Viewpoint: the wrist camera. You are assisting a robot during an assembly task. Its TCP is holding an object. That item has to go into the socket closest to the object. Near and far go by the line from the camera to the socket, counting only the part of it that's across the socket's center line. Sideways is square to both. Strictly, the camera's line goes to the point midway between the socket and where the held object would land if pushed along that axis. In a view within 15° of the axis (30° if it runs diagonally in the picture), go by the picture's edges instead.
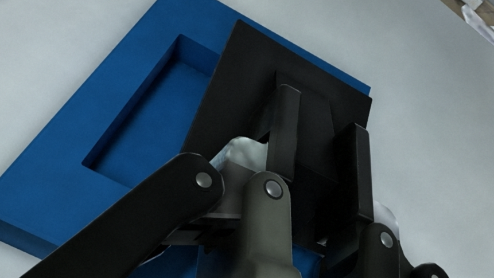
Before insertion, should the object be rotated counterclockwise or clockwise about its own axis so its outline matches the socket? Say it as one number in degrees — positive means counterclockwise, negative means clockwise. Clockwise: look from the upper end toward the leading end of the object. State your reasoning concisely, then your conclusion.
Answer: Across its leading end, its midline runs from (201, 98) to (350, 174)
Matched to the socket, that would run from (207, 86) to (347, 185)
So it's rolled about 9° counterclockwise
Final answer: -9

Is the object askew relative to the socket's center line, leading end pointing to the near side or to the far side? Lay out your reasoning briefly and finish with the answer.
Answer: Leading end at (281, 139)
20 mm back along its center line: (311, 124)
If it were straight, that would be at (303, 110)
The difference has a component of 5.9 px to the near side
At about 2.26 px/mm, that's 5.9 / 2.26 = 2.6 mm
Its upper end leans asin(2.6 / 20) = 7° that way, so its leading end points to the far side
Final answer: far side

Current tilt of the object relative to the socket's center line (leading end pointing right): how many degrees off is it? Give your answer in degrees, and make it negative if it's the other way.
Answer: -14

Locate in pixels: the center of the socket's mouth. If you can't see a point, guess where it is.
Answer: (218, 132)

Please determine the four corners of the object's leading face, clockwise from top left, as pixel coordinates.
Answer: (233, 22), (366, 101), (332, 262), (161, 192)

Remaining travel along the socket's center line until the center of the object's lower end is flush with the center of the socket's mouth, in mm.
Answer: 13.8 mm

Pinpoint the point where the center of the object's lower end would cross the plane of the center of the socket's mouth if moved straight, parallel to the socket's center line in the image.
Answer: (267, 156)
